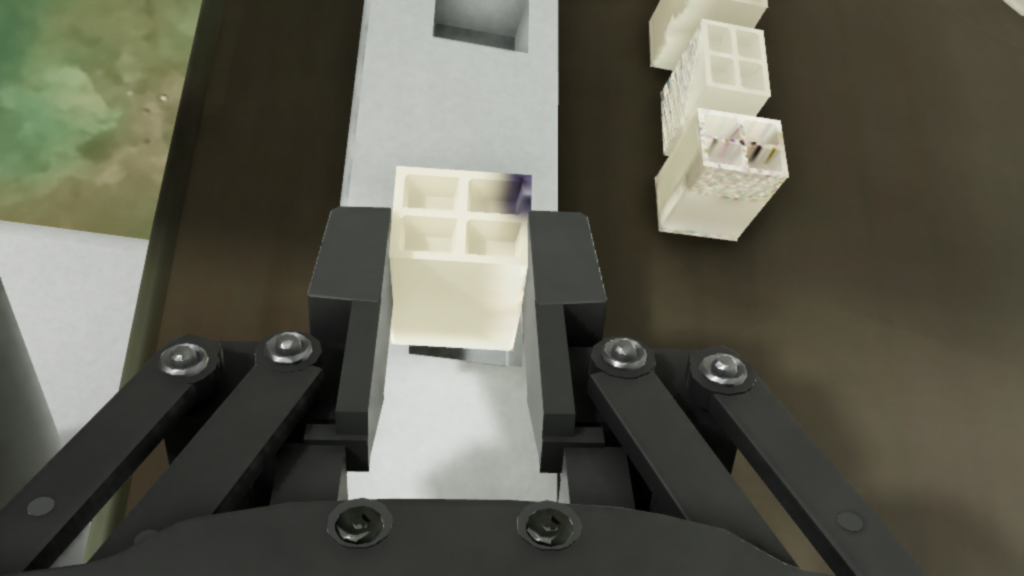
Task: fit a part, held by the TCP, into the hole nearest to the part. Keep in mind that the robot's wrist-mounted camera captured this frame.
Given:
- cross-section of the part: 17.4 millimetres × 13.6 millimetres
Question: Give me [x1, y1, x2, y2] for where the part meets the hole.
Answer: [250, 150, 590, 490]
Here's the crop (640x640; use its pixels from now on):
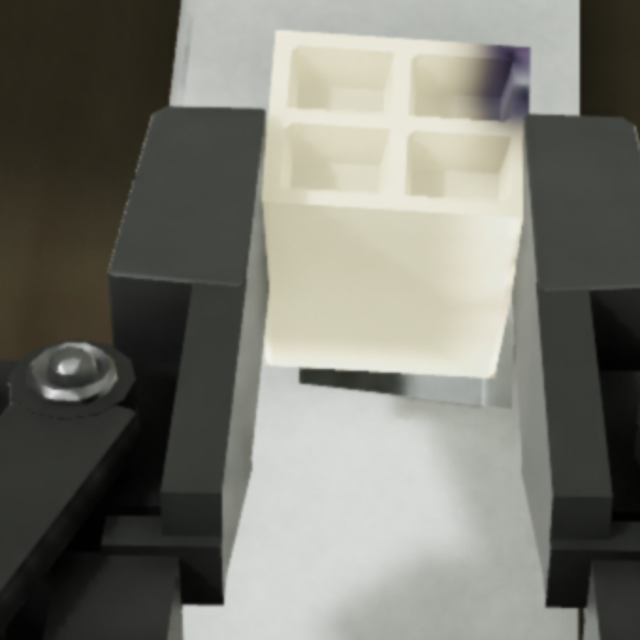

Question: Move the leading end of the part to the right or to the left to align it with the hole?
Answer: Right

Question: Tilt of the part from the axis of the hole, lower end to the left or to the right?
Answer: Right

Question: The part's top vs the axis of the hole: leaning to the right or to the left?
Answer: Left

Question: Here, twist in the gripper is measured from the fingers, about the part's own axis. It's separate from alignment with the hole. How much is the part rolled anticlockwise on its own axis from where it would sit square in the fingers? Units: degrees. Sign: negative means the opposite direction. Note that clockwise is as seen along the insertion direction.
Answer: -1

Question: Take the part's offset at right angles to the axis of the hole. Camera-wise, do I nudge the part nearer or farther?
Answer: farther

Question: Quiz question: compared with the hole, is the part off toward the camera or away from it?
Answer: Toward it

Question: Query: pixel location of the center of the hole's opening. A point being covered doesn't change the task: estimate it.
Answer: [409, 319]

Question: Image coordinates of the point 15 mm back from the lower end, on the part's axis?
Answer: [393, 191]

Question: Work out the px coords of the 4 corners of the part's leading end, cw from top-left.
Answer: [277, 209], [498, 223], [495, 378], [264, 365]

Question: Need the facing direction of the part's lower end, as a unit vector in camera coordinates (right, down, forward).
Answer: [-0.09, 0.49, 0.87]

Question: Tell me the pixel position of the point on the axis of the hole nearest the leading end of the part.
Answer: [444, 242]

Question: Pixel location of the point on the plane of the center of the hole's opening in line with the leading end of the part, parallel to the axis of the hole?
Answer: [353, 367]
